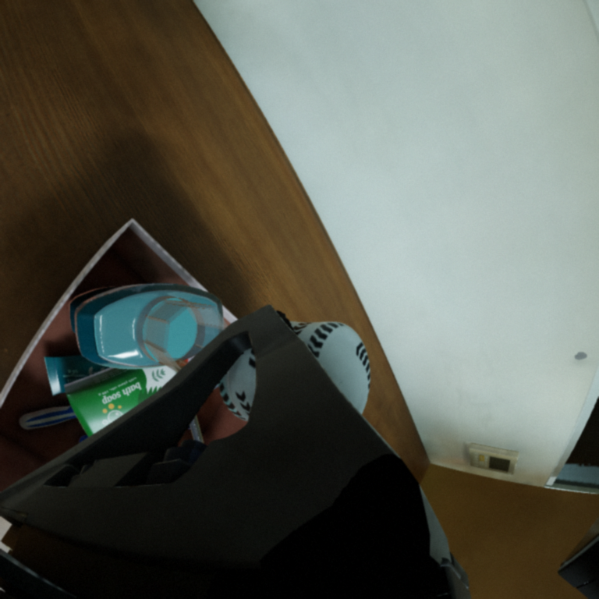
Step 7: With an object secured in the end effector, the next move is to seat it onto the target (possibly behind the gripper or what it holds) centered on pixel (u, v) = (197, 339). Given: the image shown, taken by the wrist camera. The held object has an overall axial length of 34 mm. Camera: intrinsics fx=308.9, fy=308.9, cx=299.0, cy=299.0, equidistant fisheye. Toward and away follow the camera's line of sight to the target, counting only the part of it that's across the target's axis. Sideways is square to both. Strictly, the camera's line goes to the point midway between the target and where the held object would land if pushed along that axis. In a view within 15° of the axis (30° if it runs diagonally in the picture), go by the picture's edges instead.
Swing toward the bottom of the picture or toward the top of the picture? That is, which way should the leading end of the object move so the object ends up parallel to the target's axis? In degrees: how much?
up, 7°
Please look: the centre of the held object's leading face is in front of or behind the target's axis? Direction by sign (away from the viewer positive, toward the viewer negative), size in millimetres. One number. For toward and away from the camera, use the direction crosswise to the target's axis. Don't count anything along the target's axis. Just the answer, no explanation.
16.3
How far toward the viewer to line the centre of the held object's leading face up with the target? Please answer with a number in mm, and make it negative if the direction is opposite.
16.3
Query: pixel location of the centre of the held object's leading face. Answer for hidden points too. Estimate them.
[257, 373]
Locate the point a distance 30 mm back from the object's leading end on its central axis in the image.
[329, 381]
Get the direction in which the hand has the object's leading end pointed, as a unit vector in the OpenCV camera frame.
[-0.72, 0.10, 0.69]
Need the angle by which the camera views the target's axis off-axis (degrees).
27°
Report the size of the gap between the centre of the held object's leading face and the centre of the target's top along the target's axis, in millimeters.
16.5 mm
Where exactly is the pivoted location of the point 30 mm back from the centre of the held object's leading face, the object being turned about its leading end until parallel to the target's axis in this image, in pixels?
[327, 395]
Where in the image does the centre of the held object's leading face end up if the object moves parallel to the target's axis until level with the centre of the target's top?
[231, 363]
